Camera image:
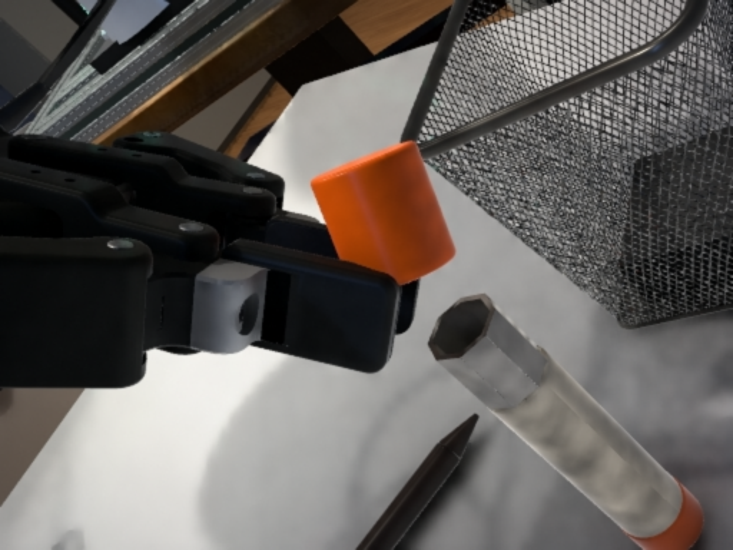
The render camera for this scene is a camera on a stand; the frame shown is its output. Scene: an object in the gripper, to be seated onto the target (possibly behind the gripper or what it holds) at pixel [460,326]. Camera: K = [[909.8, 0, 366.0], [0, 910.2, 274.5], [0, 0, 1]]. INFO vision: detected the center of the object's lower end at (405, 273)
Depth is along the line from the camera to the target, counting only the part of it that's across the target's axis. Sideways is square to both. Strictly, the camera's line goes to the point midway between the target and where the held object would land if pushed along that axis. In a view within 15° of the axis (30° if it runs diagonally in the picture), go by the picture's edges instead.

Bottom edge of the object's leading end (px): (353, 294)
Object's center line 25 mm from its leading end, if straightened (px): (329, 199)
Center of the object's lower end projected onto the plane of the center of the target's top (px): (460, 326)

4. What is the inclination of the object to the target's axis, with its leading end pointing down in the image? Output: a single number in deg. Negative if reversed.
24.5

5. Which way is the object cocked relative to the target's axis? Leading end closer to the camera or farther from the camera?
Closer

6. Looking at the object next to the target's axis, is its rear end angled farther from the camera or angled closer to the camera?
Farther
